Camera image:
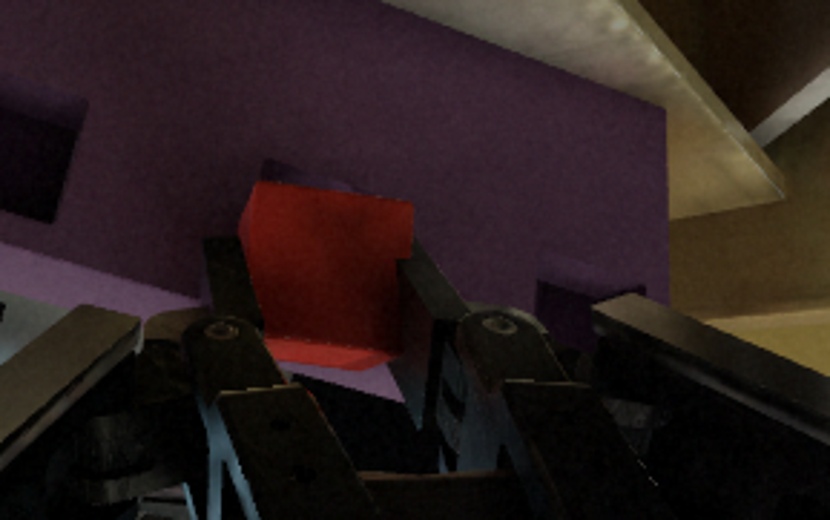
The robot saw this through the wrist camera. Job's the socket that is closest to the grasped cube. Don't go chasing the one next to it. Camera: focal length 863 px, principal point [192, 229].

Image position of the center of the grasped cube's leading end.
[299, 295]
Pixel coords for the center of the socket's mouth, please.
[317, 237]
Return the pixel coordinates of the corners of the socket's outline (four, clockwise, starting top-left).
[263, 156], [387, 197], [372, 320], [240, 281]
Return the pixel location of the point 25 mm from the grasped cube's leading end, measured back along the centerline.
[325, 270]
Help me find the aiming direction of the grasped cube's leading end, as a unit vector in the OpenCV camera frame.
[-0.06, 0.26, 0.96]
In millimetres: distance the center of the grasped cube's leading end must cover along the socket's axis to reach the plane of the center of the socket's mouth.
6.6 mm
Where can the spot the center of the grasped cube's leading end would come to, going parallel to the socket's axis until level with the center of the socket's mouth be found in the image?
[288, 302]
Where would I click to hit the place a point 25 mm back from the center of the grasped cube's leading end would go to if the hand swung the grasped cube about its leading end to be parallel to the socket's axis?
[353, 260]
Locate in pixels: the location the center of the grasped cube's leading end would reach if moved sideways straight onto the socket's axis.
[329, 227]
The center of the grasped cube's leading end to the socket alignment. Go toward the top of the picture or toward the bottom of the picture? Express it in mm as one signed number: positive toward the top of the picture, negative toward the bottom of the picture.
16.0
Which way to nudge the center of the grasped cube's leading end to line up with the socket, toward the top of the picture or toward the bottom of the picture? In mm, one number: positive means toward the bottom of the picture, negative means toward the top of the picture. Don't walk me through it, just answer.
-16.0
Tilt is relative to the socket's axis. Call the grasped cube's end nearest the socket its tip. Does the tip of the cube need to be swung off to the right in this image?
No.
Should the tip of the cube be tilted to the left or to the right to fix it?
The tip should be tilted to the left.
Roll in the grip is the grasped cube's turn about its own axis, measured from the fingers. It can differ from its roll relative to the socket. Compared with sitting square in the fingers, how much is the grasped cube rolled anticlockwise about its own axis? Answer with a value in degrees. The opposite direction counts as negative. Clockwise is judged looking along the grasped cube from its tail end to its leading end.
-9
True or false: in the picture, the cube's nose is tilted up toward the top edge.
True
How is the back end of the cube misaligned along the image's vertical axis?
Tilted down
